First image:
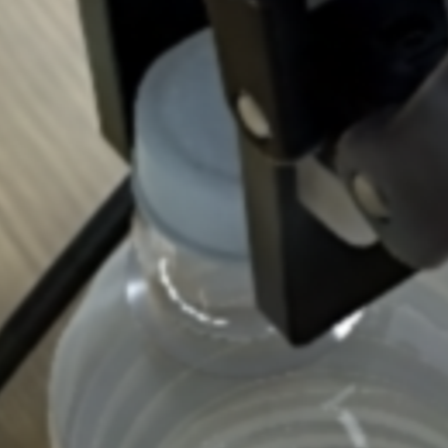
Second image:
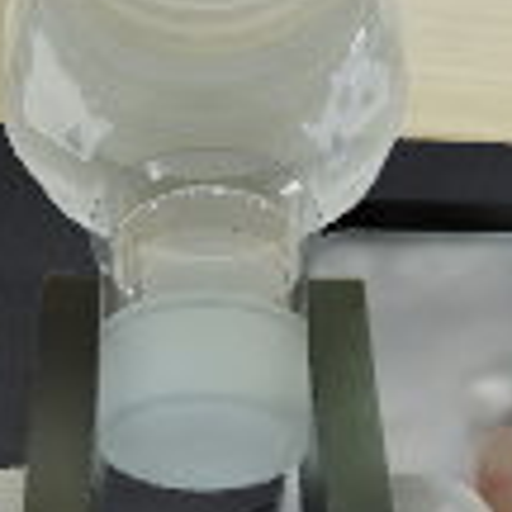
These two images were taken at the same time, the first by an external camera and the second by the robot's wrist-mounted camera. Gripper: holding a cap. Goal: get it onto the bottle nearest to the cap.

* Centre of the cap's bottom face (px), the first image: (256, 168)
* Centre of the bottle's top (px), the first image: (237, 214)
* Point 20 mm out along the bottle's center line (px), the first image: (214, 113)
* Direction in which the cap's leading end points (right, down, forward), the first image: [0.08, 0.66, 0.74]
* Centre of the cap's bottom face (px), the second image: (204, 358)
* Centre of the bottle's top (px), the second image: (206, 302)
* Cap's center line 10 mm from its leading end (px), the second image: (205, 428)
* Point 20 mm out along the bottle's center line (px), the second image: (207, 432)
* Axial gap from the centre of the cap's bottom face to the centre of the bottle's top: 6.1 mm
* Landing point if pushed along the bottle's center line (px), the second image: (204, 320)
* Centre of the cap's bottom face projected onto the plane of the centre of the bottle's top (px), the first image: (262, 198)
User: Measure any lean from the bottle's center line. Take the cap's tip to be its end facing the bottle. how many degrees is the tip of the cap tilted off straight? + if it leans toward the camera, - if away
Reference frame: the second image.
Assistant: +7°
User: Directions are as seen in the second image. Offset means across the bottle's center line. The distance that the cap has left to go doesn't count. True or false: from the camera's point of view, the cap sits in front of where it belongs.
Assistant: False
